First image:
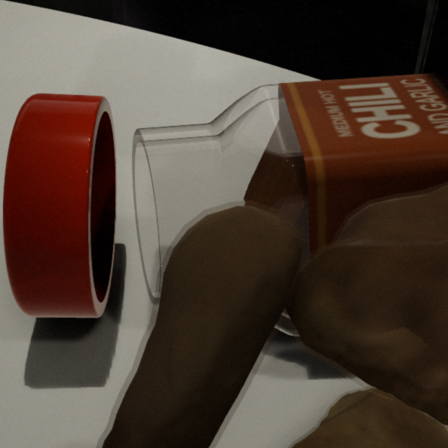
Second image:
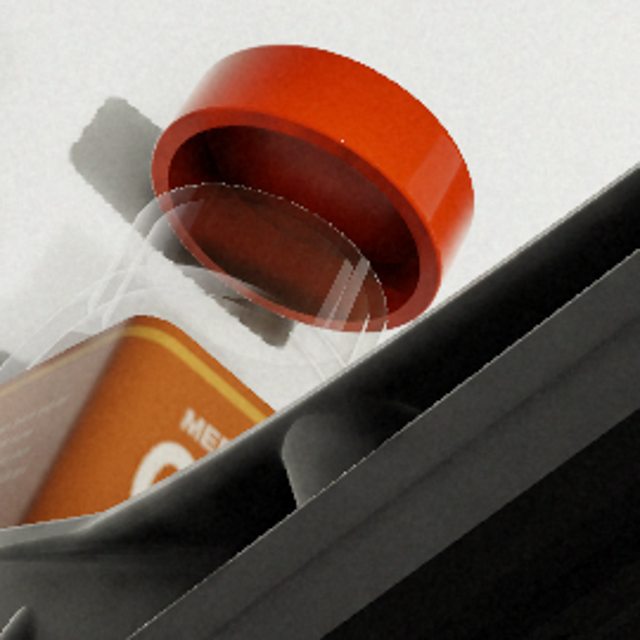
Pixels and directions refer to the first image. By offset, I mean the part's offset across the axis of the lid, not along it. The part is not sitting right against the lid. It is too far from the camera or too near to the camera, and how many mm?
Too far from the camera, by 3 mm.
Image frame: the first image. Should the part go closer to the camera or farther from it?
Closer
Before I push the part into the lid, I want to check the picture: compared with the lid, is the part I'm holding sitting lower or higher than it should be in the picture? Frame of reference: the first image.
lower
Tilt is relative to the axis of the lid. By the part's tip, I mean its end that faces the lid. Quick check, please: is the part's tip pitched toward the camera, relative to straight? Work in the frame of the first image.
No
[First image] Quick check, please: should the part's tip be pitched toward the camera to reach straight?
Yes
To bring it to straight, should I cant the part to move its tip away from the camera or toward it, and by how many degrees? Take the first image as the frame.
Tip toward the camera, 3.2°
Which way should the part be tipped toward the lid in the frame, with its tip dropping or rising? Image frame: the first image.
rising
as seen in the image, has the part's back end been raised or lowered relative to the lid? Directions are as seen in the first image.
it's been raised.
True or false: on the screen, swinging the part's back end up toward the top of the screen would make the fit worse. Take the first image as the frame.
True
